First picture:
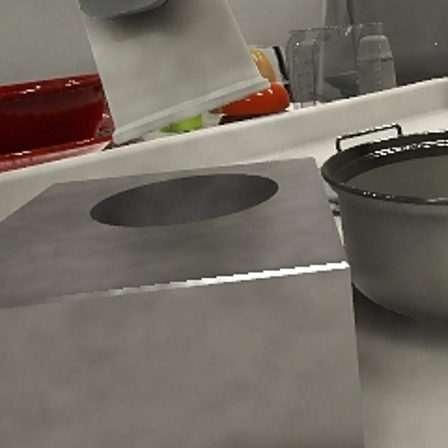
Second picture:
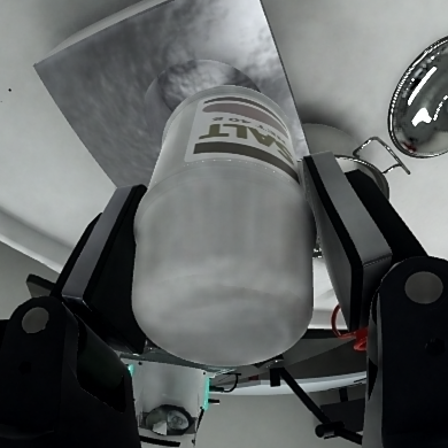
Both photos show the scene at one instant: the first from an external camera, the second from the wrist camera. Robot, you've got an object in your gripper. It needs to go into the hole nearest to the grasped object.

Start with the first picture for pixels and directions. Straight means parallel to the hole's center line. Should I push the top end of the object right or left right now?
Right
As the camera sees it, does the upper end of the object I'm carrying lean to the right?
No
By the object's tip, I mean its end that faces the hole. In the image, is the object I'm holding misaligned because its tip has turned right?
Yes
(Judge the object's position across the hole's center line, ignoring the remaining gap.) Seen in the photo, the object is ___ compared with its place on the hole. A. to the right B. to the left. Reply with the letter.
A
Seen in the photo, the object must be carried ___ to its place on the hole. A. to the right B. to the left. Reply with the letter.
B
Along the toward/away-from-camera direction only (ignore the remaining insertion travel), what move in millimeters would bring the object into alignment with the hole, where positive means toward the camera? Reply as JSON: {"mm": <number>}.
{"mm": 9}
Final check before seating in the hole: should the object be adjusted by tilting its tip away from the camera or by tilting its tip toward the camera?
It should be adjusted by tilting its tip 7° away from the camera.
